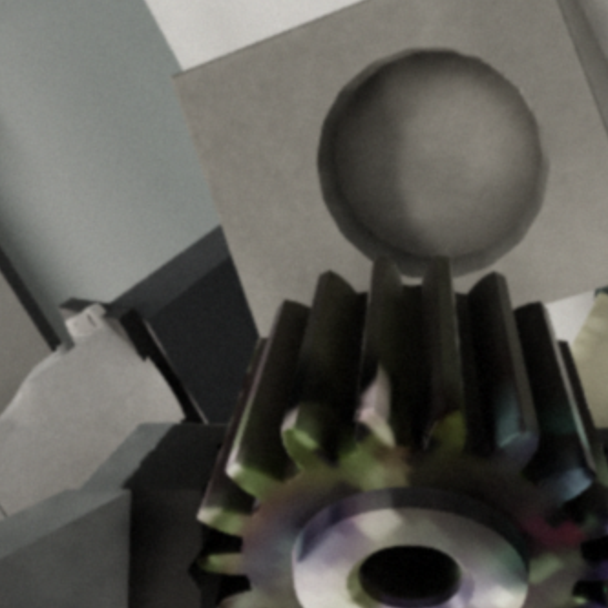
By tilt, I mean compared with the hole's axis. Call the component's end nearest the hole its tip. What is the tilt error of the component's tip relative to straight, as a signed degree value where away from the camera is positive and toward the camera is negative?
-17°
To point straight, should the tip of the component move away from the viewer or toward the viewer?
away
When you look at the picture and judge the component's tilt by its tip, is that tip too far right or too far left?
The tip is too far left.
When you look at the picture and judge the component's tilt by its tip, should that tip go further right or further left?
The tip should go further right.
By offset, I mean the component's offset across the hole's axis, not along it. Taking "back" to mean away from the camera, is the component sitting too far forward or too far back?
too far back
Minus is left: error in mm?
10.6 mm
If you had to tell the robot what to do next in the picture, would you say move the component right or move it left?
I'd say move it left.
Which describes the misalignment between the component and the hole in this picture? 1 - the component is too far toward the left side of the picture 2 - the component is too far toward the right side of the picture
2
